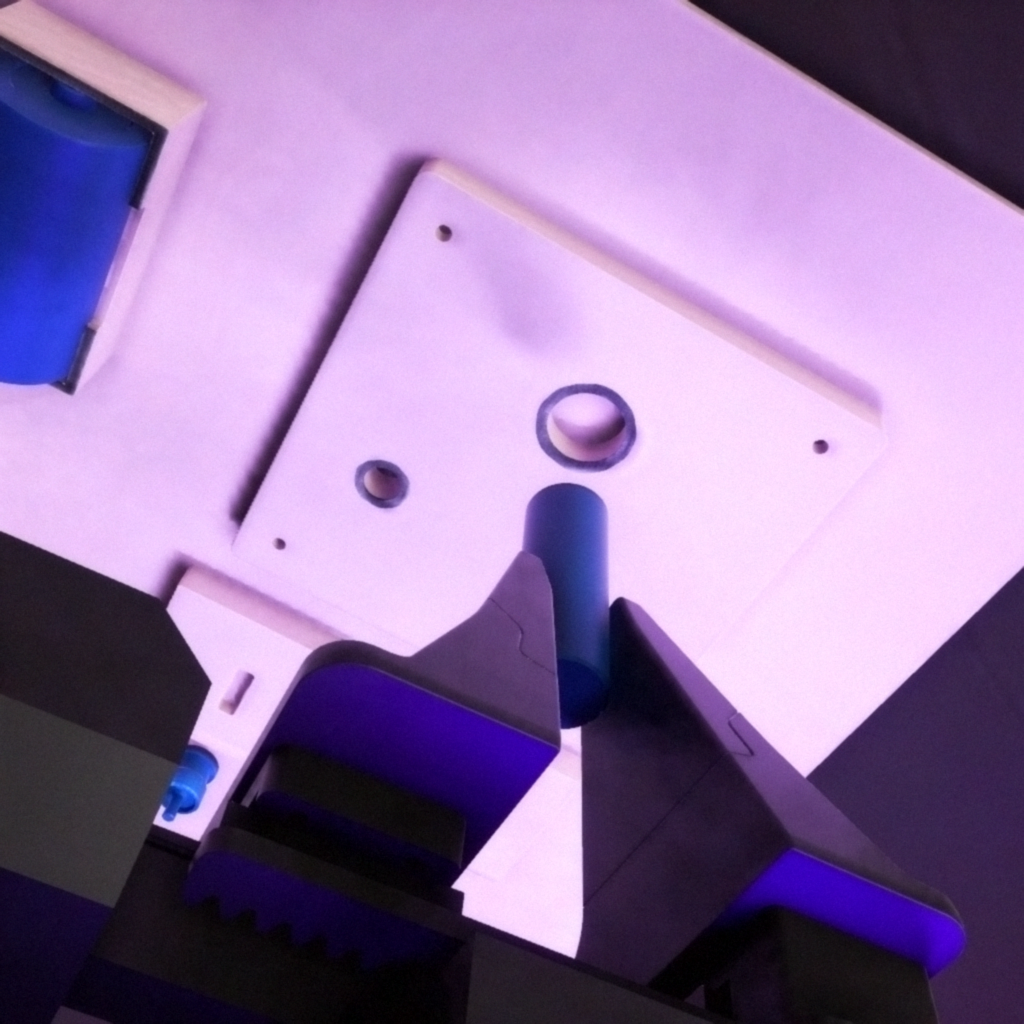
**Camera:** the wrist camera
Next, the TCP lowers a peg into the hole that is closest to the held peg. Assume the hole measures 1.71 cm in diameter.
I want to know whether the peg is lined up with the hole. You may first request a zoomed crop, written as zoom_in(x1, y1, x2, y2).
zoom_in(380, 320, 840, 780)
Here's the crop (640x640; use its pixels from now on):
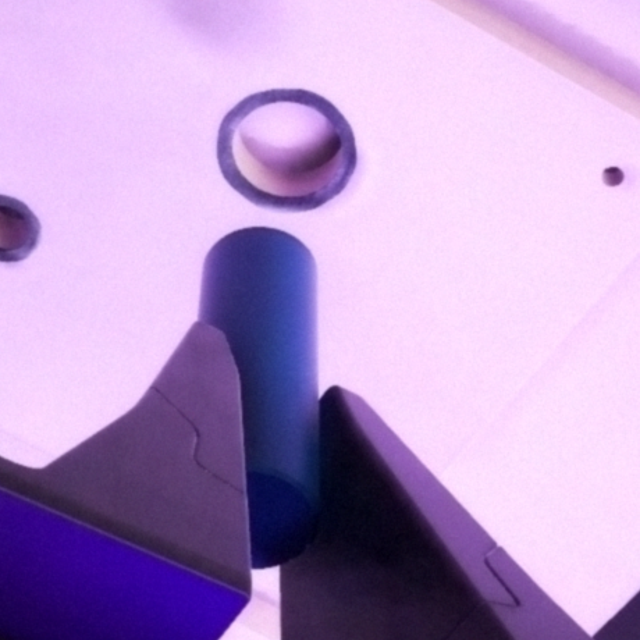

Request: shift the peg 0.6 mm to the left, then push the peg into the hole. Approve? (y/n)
No. That move goes the wrong way. Swing the peg's rear end 5° to the left, pivoting on its leading end. Move the peg 0.6 mm to the right. Then guide it straight in.
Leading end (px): [259, 273]
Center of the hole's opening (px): [286, 151]
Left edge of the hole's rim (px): [232, 141]
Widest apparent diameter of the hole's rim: 110 px
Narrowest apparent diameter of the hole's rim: 96 px
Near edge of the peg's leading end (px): [268, 225]
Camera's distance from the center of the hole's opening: 26.0 cm
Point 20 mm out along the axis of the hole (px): [274, 218]
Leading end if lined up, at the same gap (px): [263, 276]
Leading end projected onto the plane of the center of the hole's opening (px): [283, 148]
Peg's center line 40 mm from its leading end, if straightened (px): [224, 459]
